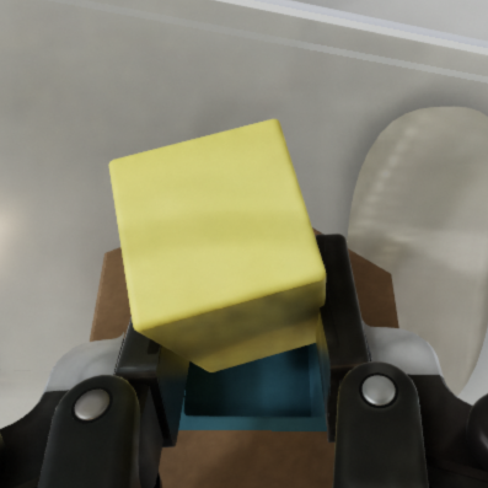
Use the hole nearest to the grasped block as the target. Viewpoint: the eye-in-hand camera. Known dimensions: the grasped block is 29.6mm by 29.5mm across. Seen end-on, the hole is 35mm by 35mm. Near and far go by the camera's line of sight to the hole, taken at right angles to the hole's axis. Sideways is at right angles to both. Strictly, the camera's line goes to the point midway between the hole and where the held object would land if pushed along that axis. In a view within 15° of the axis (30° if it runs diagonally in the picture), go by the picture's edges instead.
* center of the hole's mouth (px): (256, 345)
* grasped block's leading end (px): (253, 300)
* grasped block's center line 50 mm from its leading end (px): (221, 236)
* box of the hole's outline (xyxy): [183, 280, 325, 417]
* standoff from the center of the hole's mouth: 7 mm
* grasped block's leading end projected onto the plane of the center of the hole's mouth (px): (248, 311)
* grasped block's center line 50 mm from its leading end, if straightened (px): (299, 196)

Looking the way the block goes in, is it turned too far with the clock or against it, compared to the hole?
Against it

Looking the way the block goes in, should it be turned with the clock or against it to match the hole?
With it

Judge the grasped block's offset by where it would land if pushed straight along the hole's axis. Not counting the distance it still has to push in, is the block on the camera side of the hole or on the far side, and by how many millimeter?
On the far side, 8 mm.

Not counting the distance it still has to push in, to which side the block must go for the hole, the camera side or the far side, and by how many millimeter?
To the camera side, 8 mm.

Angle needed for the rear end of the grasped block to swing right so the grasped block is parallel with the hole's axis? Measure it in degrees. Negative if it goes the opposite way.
10

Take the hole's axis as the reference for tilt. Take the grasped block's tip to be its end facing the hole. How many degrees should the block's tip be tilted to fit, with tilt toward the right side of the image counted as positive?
-10°

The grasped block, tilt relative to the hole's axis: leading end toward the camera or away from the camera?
away

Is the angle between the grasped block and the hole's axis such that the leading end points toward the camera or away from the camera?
away

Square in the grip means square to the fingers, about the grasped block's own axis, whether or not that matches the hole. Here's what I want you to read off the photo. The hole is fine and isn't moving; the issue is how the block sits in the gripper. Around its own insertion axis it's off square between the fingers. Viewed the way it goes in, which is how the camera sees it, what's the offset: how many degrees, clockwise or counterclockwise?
13 degrees counterclockwise

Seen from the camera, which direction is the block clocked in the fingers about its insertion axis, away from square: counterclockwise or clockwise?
counterclockwise

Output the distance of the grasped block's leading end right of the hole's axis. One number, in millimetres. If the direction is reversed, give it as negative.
-6
